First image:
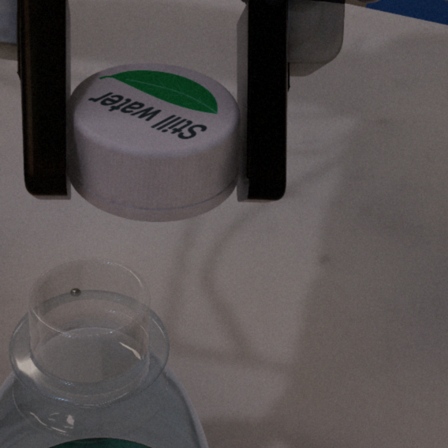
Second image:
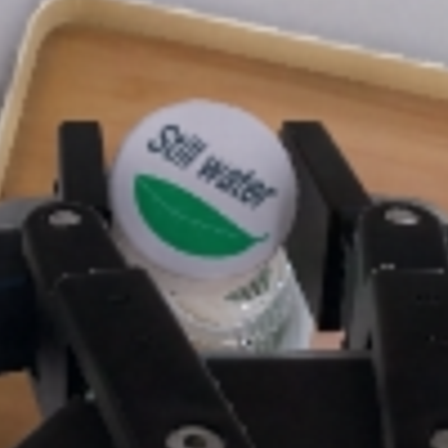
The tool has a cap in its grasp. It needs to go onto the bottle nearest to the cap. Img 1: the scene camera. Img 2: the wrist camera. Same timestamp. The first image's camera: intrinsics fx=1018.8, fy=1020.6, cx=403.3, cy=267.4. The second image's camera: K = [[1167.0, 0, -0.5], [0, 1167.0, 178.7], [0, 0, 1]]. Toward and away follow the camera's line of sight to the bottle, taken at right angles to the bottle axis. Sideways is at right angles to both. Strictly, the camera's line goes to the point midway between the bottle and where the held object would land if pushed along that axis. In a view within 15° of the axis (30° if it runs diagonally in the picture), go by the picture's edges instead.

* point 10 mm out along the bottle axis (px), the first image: [89, 261]
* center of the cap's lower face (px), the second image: [191, 210]
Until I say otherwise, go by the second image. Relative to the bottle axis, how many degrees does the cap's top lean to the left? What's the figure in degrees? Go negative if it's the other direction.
-1
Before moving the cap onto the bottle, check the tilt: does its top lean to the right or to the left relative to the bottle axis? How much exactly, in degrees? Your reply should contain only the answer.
right, 1°
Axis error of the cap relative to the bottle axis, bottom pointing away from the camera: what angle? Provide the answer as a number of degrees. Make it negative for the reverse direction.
+1
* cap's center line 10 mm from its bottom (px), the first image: [155, 128]
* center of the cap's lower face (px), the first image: [154, 170]
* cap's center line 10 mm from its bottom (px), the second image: [199, 195]
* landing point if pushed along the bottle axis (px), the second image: [171, 254]
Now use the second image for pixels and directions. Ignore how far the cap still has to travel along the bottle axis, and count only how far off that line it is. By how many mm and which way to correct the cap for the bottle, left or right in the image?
10.4 mm right
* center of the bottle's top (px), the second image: [232, 249]
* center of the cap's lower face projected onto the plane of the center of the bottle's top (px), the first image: [150, 292]
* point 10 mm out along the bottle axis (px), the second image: [240, 237]
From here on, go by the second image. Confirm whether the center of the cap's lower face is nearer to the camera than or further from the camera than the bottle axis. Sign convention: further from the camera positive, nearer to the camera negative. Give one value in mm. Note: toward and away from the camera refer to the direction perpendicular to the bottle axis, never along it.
-7.2
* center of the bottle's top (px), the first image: [90, 295]
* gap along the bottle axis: 34.1 mm
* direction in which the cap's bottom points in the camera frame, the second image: [0.02, 0.27, 0.96]
